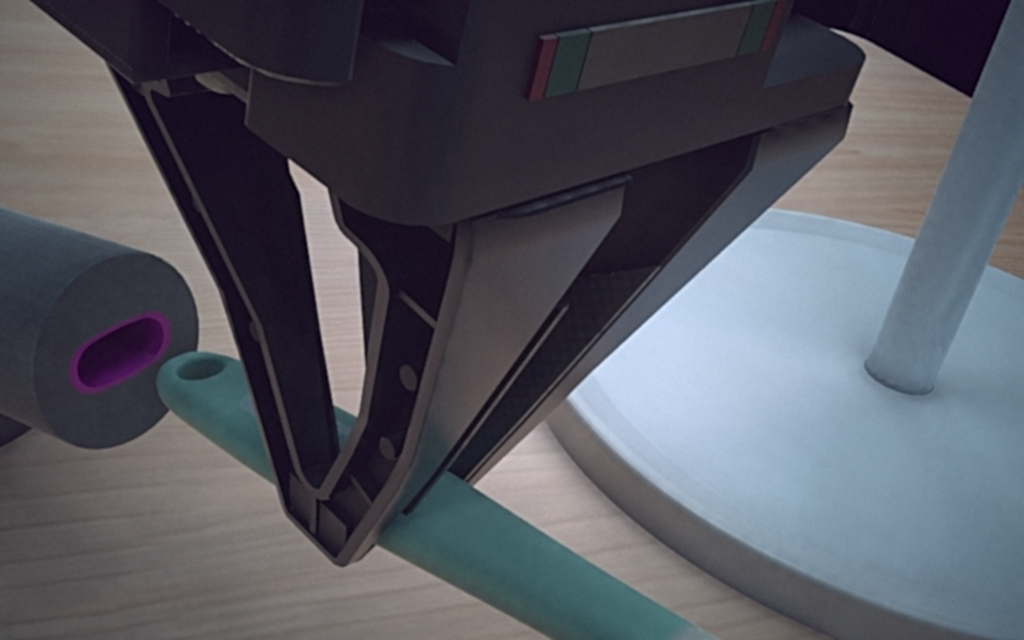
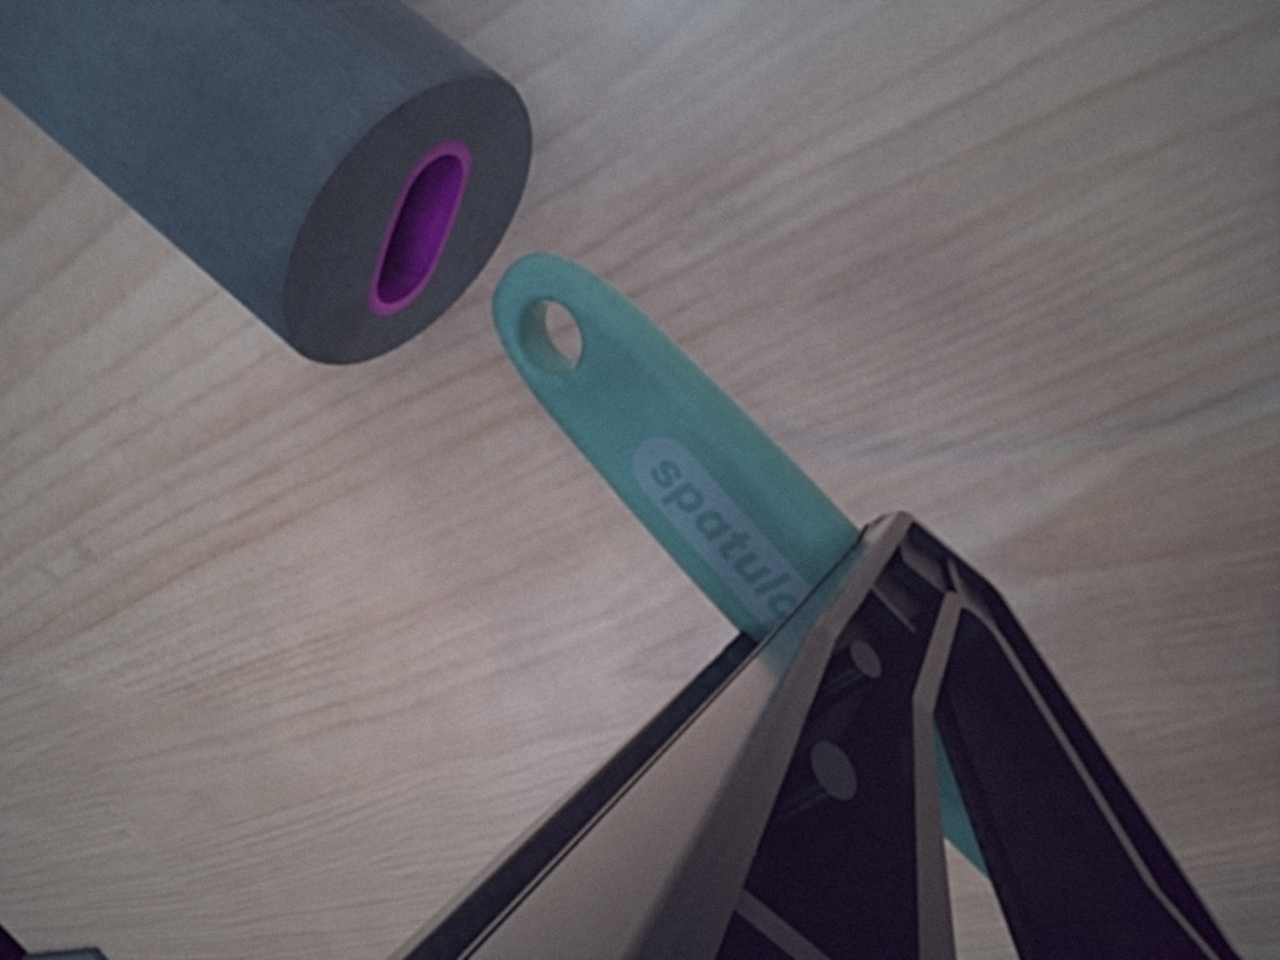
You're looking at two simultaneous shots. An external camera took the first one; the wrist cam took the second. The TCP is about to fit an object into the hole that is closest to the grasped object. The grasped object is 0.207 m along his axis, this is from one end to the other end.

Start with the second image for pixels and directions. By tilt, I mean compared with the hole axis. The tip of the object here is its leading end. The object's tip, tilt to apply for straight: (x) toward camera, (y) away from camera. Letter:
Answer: y
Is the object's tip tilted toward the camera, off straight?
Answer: Yes.
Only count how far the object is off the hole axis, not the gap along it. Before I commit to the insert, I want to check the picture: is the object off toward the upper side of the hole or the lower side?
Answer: It's off toward the upper side in the picture.
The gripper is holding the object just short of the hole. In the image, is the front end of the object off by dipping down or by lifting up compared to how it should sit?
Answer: up
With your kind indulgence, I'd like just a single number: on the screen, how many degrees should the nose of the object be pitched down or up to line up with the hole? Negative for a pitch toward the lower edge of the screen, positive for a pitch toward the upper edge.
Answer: -8°
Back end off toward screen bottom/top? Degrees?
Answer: Toward screen bottom, 8°
